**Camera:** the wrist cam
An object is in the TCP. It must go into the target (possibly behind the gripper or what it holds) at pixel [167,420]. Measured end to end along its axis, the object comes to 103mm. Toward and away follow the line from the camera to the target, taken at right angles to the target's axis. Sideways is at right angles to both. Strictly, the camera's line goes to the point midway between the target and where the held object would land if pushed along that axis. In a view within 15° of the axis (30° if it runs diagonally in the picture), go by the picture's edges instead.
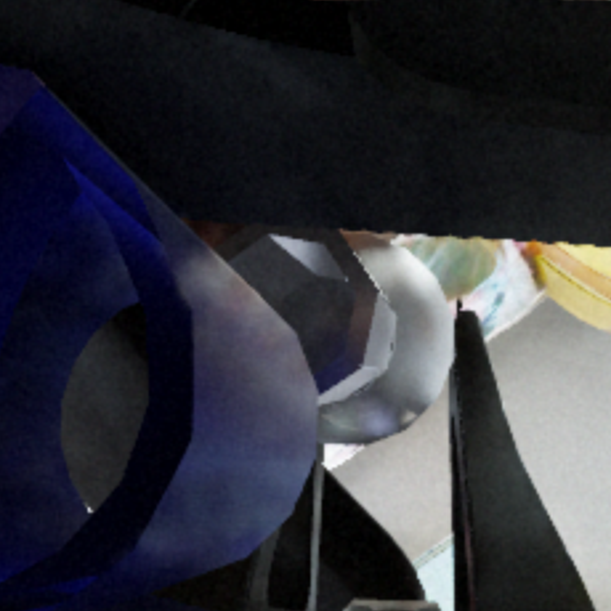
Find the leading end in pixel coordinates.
(279, 310)
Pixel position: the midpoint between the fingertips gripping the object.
(386, 322)
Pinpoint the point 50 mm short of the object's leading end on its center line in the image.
(367, 344)
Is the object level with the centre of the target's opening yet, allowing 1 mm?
No
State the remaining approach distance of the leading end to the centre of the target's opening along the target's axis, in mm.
7.2 mm
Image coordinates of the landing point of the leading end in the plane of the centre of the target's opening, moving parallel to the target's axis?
(247, 279)
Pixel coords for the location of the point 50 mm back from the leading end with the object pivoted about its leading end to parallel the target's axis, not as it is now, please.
(367, 396)
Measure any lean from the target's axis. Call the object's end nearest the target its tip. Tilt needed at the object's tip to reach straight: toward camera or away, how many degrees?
Away, 4°
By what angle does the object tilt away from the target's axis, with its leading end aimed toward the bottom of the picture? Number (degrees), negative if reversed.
8
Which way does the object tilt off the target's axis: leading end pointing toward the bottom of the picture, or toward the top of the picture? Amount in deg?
Down, 8°
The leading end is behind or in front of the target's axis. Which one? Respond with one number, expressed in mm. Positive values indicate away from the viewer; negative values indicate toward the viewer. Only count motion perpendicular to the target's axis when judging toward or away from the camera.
-0.4
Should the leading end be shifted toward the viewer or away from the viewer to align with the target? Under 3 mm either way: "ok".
ok
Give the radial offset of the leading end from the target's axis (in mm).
9.4 mm
